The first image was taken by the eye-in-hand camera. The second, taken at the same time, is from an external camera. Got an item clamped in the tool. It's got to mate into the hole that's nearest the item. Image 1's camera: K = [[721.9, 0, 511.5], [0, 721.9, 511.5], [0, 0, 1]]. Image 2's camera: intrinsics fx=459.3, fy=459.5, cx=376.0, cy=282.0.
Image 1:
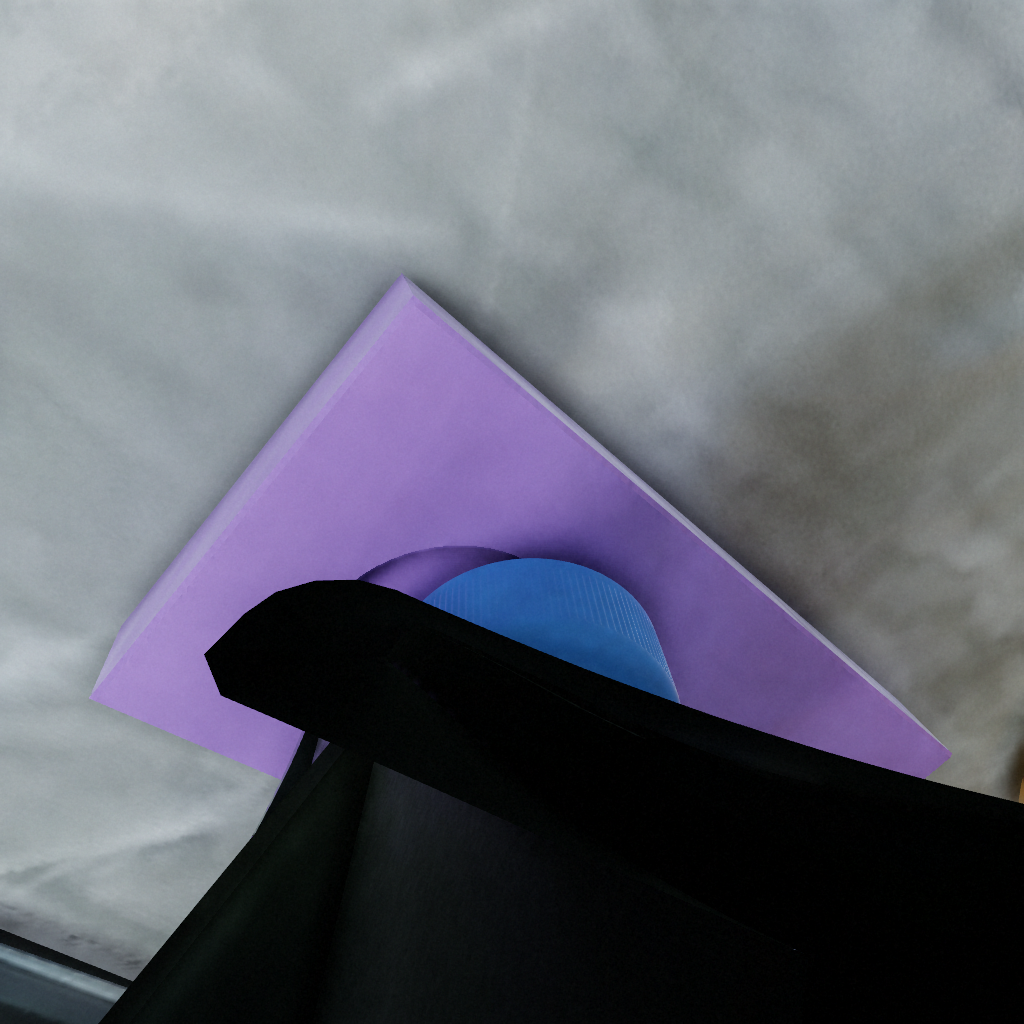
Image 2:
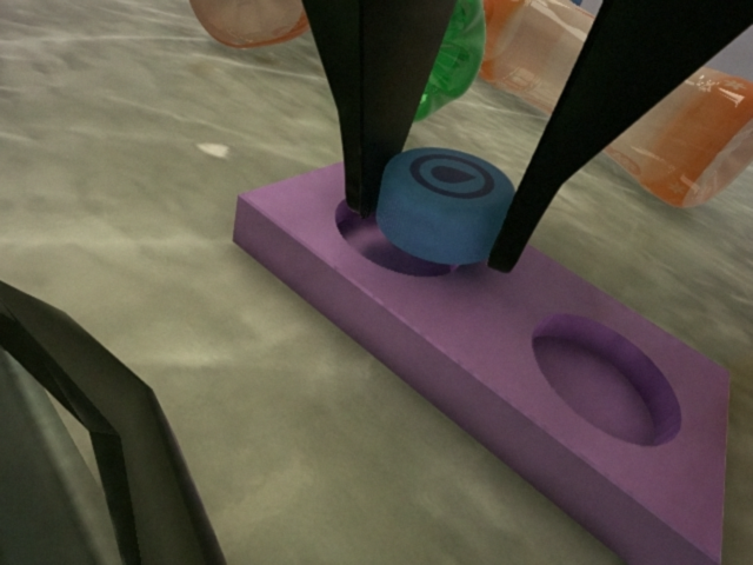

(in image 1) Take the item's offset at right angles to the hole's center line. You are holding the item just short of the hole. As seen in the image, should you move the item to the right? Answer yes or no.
No
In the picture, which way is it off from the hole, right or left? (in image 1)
right
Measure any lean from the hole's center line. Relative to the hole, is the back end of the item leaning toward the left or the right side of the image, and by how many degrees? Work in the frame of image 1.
Toward the left side, 9 degrees
